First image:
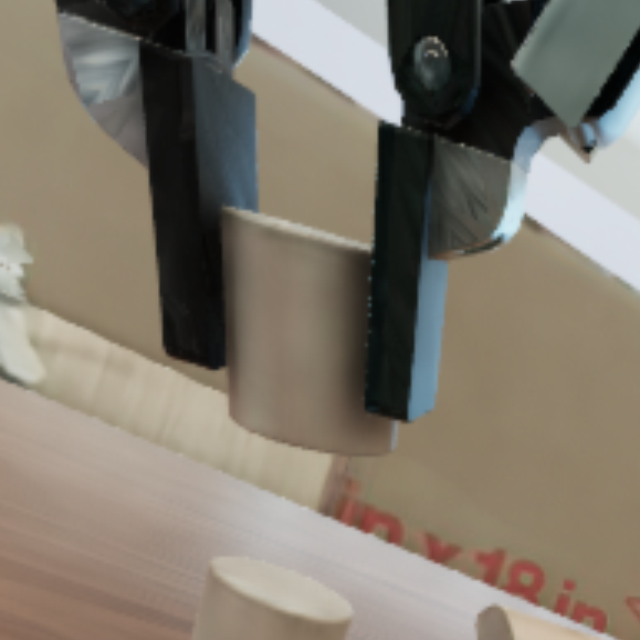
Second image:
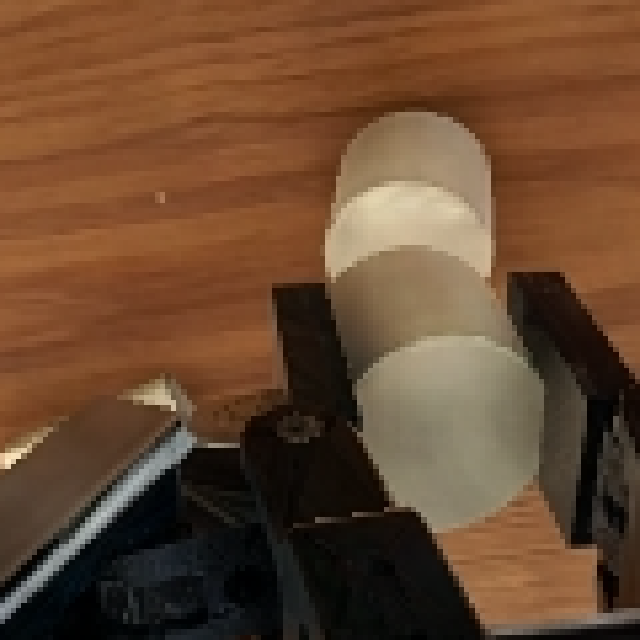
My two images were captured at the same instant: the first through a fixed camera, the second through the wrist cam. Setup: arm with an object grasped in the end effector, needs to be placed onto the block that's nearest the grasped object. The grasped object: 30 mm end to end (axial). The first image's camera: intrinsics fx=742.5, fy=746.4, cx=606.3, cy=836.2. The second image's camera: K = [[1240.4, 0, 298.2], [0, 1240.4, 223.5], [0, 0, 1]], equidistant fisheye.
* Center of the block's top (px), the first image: (285, 586)
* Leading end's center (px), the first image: (315, 432)
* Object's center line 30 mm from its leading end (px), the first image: (318, 232)
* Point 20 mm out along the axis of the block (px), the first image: (309, 492)
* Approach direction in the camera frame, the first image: [-0.43, 0.80, 0.42]
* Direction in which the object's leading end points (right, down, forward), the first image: [-0.24, 0.78, 0.58]
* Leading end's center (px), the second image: (404, 335)
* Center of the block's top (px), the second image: (408, 257)
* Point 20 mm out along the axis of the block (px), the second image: (404, 323)
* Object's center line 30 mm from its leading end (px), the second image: (443, 438)
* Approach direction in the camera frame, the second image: [0.11, -0.48, 0.87]
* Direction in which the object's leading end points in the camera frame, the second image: [-0.09, -0.34, 0.93]
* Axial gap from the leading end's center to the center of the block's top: 31 mm
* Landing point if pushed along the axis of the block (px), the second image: (410, 230)
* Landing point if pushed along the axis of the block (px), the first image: (274, 590)
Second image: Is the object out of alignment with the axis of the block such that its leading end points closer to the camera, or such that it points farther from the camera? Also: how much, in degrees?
Farther, 9 deg
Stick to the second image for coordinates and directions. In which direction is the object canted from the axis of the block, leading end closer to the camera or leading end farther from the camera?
Farther
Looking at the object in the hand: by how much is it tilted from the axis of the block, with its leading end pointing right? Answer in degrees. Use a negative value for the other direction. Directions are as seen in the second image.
-11
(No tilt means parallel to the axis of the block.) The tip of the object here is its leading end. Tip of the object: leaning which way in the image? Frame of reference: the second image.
Left
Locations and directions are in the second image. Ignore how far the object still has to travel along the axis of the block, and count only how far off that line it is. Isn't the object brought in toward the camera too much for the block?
Yes
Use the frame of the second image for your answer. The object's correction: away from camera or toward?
Away from the camera.
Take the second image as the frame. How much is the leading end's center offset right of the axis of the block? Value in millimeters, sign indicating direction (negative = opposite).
0
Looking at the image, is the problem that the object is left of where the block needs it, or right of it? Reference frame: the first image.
It's left of it.
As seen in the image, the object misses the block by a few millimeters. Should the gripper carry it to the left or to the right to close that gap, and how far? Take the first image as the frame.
To the right, 2 mm
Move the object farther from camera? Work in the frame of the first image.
Yes
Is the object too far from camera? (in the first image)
No
